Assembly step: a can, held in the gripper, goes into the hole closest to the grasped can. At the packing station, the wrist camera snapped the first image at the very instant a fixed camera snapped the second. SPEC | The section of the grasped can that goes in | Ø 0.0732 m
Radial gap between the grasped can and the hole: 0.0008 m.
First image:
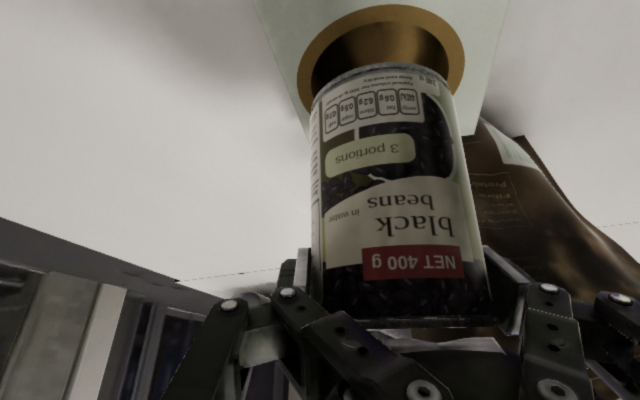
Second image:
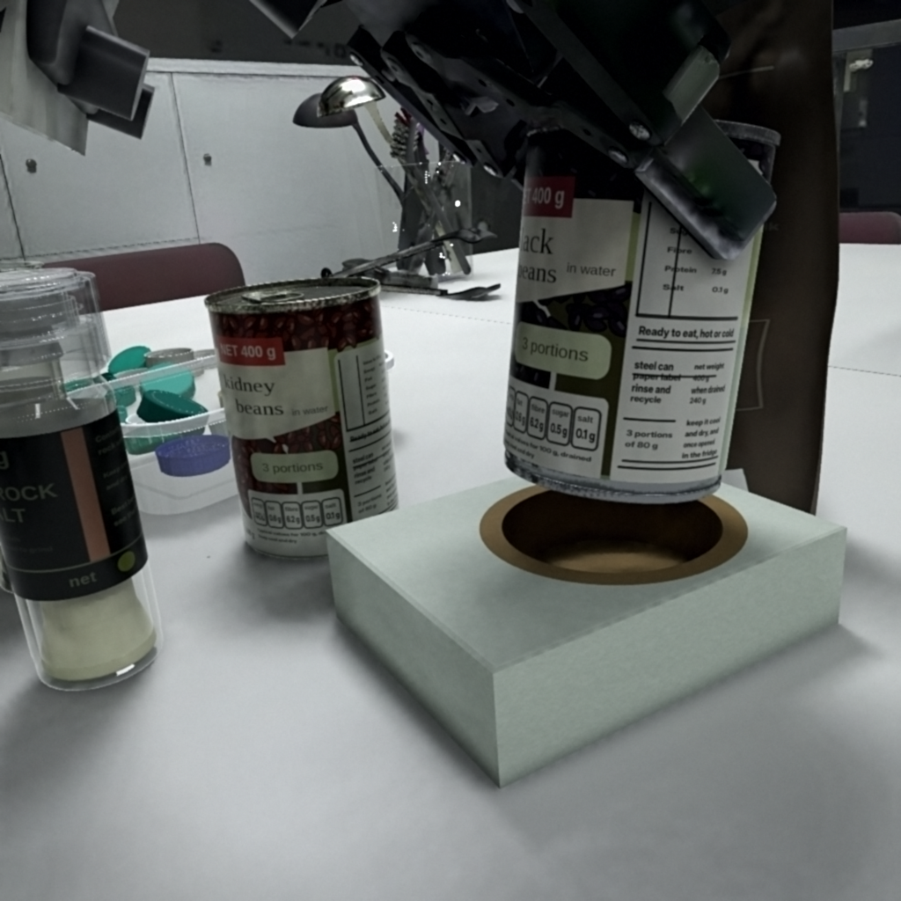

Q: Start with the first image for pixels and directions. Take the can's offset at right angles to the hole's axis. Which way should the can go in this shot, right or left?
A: It should go right.
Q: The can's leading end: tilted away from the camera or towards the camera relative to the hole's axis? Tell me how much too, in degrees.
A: towards, 9°
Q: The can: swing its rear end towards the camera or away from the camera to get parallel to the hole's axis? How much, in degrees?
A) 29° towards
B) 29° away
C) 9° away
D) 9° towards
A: D
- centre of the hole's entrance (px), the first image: [378, 84]
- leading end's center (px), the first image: [378, 111]
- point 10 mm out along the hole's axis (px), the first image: [379, 97]
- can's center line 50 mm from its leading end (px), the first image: [387, 199]
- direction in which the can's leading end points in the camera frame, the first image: [-0.02, -0.94, 0.35]
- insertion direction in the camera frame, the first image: [0.00, -0.88, 0.48]
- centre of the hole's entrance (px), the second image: [609, 522]
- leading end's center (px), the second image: [609, 469]
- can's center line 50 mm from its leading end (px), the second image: [627, 320]
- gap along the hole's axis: 20 mm
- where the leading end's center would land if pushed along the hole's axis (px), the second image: [610, 523]
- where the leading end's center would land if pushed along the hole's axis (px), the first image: [375, 84]
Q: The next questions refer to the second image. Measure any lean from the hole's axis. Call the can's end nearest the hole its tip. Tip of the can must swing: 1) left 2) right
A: 2
